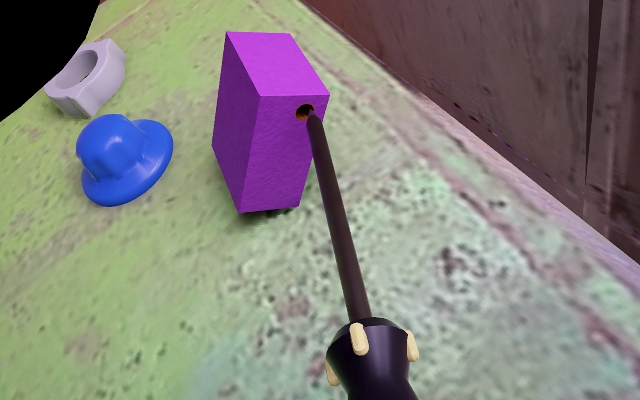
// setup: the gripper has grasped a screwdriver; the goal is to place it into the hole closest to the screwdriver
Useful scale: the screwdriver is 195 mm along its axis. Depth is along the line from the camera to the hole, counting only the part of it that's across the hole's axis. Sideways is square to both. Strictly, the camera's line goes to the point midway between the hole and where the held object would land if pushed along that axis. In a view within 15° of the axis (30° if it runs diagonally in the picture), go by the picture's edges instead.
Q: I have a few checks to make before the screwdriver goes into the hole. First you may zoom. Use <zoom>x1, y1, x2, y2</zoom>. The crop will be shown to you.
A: <zoom>280, 40, 390, 150</zoom>
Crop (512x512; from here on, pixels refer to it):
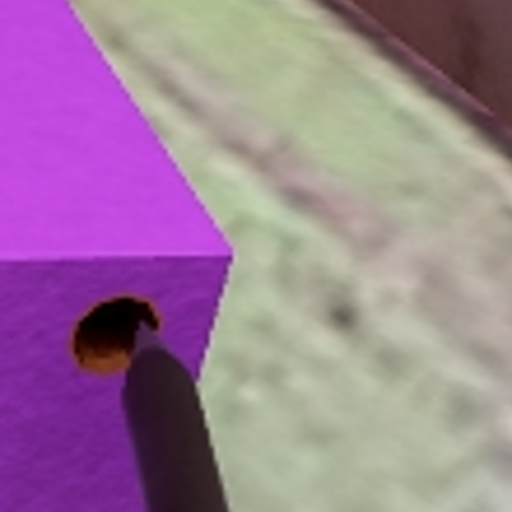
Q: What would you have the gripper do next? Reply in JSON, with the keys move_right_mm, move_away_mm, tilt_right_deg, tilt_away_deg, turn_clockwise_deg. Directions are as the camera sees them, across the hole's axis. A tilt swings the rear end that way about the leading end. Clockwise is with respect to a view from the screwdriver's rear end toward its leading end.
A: {"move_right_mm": -2.4, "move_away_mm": 3.6, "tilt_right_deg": 11, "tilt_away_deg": 8, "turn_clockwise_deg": 0}
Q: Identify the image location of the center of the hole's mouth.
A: [115, 334]
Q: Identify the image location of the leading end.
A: [140, 317]
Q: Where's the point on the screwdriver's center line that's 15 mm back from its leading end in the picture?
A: [167, 432]
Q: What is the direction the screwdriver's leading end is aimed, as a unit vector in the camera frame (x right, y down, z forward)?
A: [-0.15, -0.69, 0.71]
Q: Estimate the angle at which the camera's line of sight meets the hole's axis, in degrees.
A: 42
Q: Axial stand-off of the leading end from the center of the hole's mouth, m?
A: 0.004 m
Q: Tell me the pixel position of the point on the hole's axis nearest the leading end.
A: [131, 362]
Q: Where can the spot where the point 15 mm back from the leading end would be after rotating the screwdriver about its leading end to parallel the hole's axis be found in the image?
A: [211, 433]
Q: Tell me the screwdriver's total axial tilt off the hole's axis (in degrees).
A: 13
